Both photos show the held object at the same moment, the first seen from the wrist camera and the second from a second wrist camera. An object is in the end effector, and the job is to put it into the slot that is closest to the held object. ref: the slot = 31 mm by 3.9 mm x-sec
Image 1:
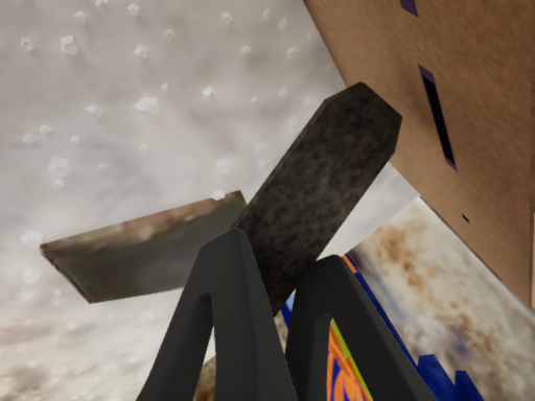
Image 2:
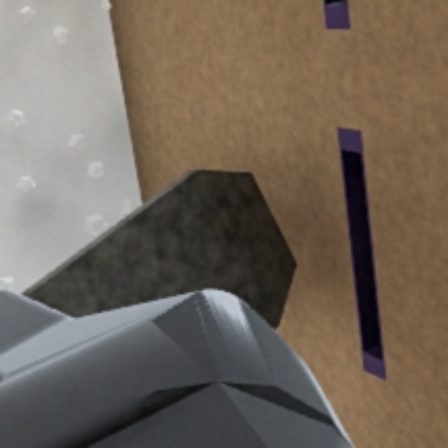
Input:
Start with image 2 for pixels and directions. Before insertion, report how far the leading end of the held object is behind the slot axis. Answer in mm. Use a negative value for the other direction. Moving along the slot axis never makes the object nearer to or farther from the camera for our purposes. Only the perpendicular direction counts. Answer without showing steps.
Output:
+9.3
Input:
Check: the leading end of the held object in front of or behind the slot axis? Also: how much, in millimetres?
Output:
9.3 mm behind
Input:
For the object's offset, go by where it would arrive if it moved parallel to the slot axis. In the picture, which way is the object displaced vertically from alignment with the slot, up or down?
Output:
Up
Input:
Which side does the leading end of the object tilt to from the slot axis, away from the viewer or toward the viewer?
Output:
away
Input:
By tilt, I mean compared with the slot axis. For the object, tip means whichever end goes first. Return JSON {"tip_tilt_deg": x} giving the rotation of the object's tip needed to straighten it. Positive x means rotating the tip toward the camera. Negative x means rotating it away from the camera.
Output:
{"tip_tilt_deg": 3}
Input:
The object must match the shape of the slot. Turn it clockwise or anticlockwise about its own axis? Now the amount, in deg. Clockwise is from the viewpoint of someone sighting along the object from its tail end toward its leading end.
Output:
9° clockwise
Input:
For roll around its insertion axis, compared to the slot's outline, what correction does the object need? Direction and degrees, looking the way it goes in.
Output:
Clockwise 9°
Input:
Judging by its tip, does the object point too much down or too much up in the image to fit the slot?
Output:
up
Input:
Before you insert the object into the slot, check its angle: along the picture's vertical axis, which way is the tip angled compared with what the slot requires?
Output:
Up
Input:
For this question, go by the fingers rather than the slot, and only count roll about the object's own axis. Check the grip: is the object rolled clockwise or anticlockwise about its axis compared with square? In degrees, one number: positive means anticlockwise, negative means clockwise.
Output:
+1
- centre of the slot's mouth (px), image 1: (440, 125)
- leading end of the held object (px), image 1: (382, 99)
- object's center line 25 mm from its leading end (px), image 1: (321, 183)
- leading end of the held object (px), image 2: (270, 218)
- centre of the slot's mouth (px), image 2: (362, 257)
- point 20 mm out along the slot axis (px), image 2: (246, 303)
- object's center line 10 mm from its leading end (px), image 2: (226, 257)
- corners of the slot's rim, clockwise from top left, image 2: (341, 149), (361, 153), (382, 360), (363, 352)
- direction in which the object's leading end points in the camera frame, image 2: [0.72, -0.54, 0.44]
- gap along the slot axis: 5.8 mm
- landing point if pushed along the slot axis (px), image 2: (300, 207)
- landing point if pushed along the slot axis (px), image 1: (402, 84)
